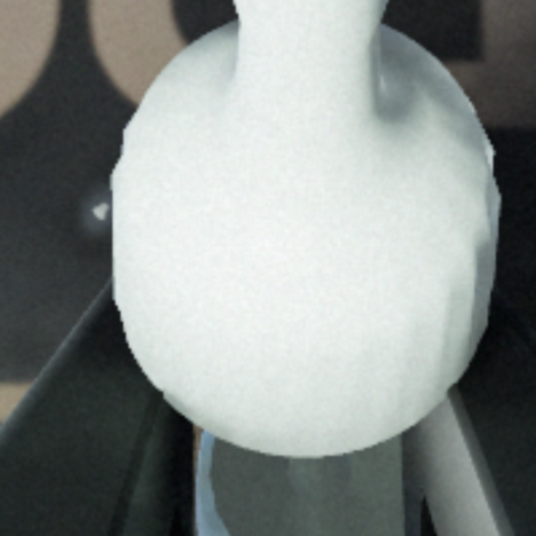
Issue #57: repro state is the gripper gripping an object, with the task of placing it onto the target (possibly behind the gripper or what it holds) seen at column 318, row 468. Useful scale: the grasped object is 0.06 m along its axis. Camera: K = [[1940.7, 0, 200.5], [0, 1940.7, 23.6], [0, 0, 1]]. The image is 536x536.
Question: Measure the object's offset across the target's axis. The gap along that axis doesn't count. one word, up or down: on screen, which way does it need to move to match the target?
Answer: down
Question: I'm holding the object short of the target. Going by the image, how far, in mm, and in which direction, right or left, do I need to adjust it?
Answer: 0.7 mm, left
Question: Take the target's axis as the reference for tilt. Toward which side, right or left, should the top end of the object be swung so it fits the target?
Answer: left
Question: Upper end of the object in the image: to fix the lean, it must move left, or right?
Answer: left
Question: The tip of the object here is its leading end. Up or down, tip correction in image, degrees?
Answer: Up 16°
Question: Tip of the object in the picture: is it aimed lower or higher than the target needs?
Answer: lower
